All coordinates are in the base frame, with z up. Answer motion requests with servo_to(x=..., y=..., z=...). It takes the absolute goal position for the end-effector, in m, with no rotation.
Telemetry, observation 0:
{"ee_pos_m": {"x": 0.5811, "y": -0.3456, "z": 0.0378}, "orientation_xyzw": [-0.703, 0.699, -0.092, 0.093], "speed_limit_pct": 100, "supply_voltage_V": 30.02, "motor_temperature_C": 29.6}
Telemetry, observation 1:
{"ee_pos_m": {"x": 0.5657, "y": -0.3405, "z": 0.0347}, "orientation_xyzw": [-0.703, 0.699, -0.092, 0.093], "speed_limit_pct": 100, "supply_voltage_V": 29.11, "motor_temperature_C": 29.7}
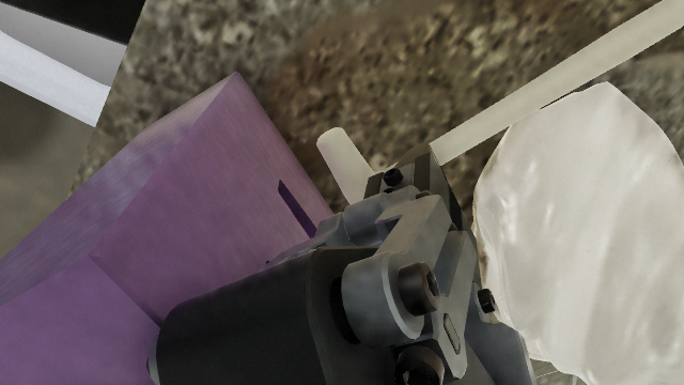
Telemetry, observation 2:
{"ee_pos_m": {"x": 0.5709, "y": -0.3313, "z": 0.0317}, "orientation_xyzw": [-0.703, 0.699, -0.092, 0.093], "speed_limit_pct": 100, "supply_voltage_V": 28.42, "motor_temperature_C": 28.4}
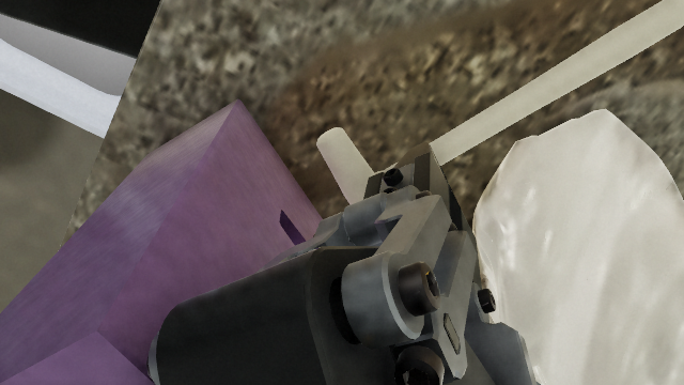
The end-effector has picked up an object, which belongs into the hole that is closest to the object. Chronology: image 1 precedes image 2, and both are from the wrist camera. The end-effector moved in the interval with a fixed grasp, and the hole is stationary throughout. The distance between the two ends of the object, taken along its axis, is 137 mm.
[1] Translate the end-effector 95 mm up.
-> servo_to(x=0.5709, y=-0.3313, z=0.1267)
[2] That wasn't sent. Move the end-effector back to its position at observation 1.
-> servo_to(x=0.5657, y=-0.3405, z=0.0347)
